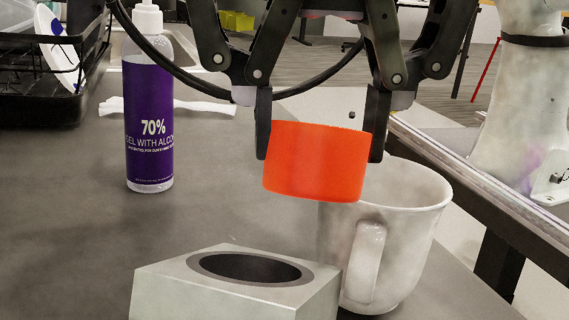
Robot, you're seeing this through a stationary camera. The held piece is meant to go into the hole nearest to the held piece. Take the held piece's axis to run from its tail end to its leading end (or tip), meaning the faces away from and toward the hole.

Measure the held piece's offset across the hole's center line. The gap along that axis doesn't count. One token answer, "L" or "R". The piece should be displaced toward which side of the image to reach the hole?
L
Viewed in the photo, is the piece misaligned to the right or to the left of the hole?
Right
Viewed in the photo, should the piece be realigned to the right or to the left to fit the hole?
Left
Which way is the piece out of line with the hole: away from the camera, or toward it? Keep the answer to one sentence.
It is out of line toward the camera.
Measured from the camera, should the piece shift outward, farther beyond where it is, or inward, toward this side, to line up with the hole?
Outward
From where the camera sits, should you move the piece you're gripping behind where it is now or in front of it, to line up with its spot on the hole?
Behind
